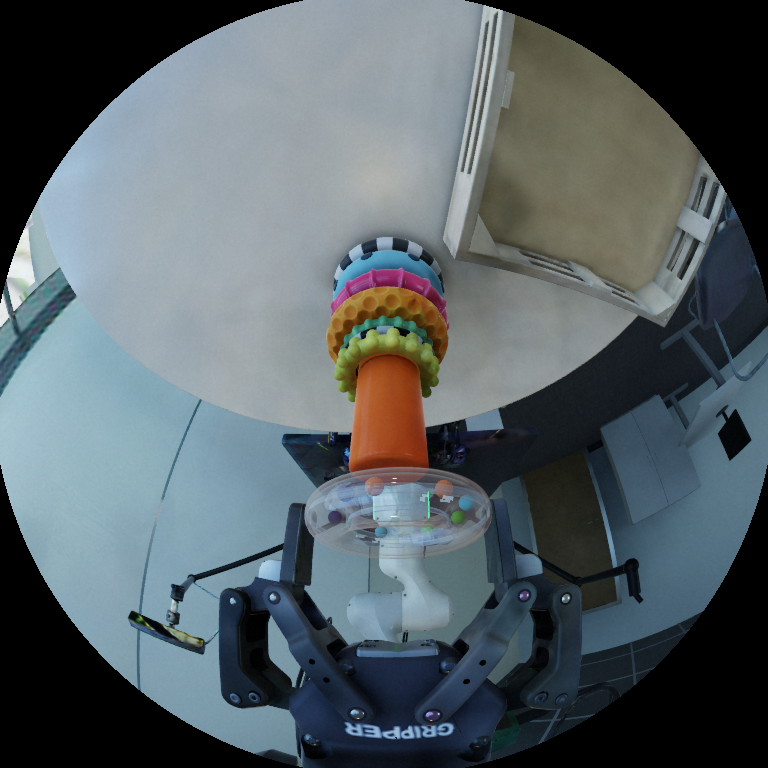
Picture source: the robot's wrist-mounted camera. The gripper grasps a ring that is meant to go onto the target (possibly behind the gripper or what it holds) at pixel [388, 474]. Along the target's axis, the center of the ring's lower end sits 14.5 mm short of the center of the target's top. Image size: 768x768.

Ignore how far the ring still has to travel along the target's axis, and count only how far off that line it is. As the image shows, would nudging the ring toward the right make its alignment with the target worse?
Yes
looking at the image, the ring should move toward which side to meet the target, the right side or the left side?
the left side
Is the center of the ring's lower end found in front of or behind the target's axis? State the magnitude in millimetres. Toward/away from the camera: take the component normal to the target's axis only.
0 mm
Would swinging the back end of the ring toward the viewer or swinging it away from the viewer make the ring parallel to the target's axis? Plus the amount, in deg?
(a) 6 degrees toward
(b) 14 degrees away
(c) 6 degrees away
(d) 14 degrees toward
c
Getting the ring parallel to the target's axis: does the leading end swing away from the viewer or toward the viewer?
toward
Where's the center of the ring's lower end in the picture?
x=398, y=502
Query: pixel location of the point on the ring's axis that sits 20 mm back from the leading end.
x=398, y=542
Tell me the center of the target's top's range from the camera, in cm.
13.6 cm
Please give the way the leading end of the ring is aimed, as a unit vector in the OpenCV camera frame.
[0.01, -0.67, 0.74]
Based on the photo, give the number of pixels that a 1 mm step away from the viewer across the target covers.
0.8
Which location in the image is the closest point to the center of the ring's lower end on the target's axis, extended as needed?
x=388, y=502
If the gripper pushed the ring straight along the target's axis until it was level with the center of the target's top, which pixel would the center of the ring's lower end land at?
x=397, y=474
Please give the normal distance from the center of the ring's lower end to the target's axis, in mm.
5 mm
